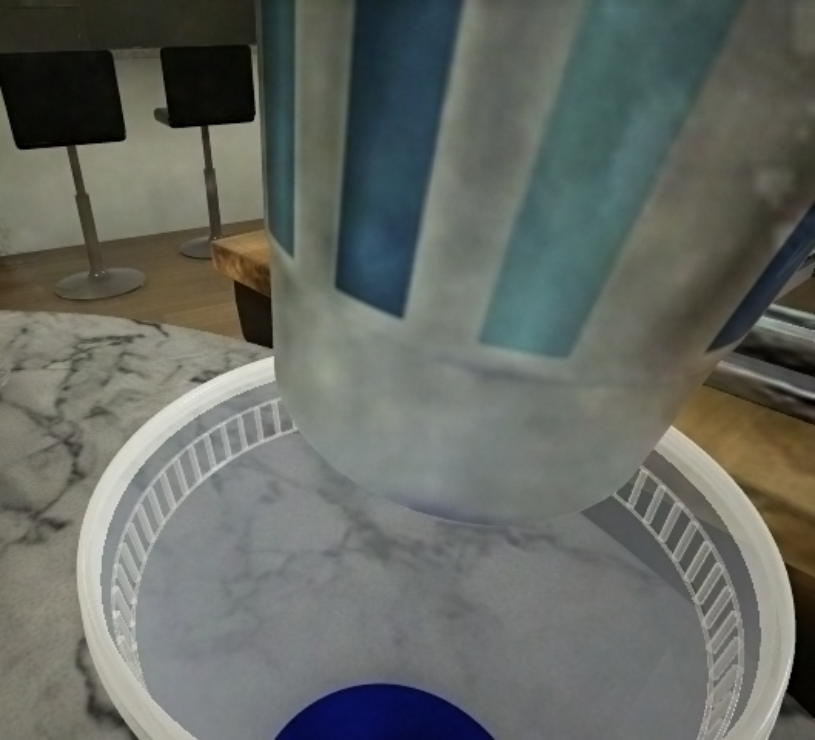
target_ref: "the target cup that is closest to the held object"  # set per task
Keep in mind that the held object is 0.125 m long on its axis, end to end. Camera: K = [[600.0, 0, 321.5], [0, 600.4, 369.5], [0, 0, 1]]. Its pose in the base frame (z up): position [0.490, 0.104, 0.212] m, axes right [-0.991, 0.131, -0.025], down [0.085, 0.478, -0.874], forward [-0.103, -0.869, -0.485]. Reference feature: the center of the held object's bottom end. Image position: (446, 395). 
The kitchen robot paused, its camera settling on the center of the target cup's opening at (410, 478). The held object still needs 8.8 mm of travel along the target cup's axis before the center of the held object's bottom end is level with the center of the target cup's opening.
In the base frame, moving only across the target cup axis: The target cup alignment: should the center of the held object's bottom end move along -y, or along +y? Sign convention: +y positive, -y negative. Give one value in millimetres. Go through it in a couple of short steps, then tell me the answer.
Move right ≈ -5.6 mm, along [-0.95, 0.32, 0.00]
Move to the far side ≈ -15.9 mm, along [-0.32, -0.95, 0.00]
y: -5.6 × 0.32 + -15.9 × -0.95 = 13.3 mm
=> 13.3
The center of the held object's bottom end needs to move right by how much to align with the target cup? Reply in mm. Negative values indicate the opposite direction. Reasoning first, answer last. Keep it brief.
Leading end at (446, 395), target cup at (410, 478)
Gap along the axis ≈ 8.8 mm
Pushed straight in, it lands at (443, 432)
Its miss has a component of 29.5 px right
Scale that way ≈ 5.26 px/mm
Offset = 29.5 / 5.26 = 5.6 mm
=> -5.6
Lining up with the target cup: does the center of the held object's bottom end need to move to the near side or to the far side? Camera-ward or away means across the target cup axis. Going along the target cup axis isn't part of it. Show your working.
Leading end at (446, 395), target cup at (410, 478)
Gap along the axis ≈ 8.8 mm
Pushed straight in, it lands at (443, 432)
Its miss has a component of 49.6 px to the far side
Scale that way ≈ 3.12 px/mm
Offset = 49.6 / 3.12 = 15.9 mm
=> near side
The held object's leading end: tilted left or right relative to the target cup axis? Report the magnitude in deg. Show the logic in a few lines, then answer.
Leading end at (446, 395)
50 mm back along its center line: (524, 134)
If it were straight, that would be at (471, 122)
The difference has a component of 52.4 px right
At about 6.83 px/mm, that's 52.4 / 6.83 = 7.7 mm
Its top leans asin(7.7 / 50) = 9° that way, so its leading end points left
=> 9° left
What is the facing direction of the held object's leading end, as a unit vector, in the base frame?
[0.11, -0.16, -0.98]
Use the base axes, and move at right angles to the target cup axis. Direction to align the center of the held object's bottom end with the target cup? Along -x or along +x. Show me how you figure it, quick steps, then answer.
Move right ≈ -5.6 mm, along [-0.95, 0.32, 0.00]
Move to the far side ≈ -15.9 mm, along [-0.32, -0.95, 0.00]
x: -5.6 × -0.95 + -15.9 × -0.32 = 10.4 mm
=> +x
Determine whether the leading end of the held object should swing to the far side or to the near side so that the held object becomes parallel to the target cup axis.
near side
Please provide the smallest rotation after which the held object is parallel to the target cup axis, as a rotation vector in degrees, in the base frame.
[9, 6, 0]
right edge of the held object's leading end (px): (617, 429)
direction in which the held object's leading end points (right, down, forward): [-0.10, 0.79, 0.60]
